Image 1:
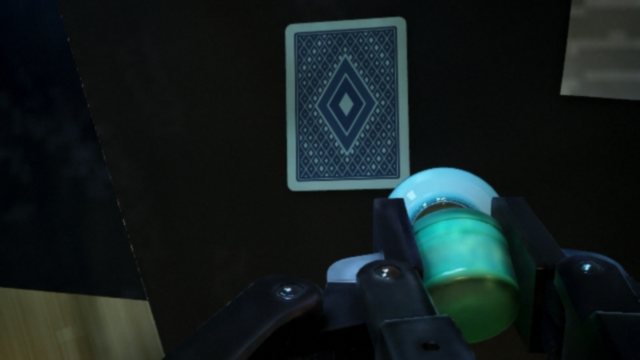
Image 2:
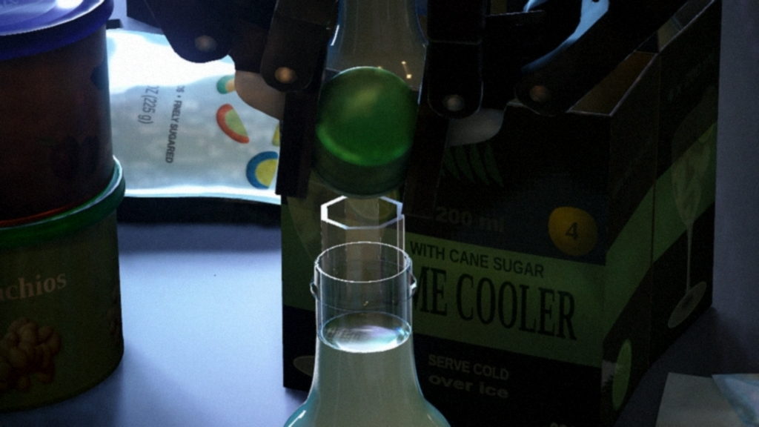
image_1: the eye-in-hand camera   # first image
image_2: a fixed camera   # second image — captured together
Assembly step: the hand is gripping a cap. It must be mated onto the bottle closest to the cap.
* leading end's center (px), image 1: [451, 246]
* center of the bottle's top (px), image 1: [449, 242]
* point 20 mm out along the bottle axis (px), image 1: [451, 247]
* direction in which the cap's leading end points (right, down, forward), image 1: [-0.01, -0.63, 0.77]
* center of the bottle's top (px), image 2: [362, 211]
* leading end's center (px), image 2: [362, 149]
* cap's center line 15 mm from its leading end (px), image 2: [365, 122]
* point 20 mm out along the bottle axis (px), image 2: [361, 133]
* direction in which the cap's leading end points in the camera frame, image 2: [-0.06, 0.39, 0.92]
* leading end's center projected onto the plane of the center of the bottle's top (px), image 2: [363, 211]
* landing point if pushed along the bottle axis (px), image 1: [449, 242]

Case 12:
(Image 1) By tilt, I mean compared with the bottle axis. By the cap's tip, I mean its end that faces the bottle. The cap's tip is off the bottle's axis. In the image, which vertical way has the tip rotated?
Up

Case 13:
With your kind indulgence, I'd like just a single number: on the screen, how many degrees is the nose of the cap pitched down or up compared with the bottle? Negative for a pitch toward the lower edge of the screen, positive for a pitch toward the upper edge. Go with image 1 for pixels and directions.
+42°

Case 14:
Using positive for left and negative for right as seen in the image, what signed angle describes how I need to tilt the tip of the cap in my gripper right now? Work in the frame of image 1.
-7°

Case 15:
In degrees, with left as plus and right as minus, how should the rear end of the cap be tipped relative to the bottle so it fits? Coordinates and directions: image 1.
+7°

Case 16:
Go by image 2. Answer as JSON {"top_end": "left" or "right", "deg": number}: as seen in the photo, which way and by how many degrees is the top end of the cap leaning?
{"top_end": "right", "deg": 4}

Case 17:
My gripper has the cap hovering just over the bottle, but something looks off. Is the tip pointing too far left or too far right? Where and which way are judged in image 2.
Too far left.

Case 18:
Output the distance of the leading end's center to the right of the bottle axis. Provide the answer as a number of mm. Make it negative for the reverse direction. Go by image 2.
0.2
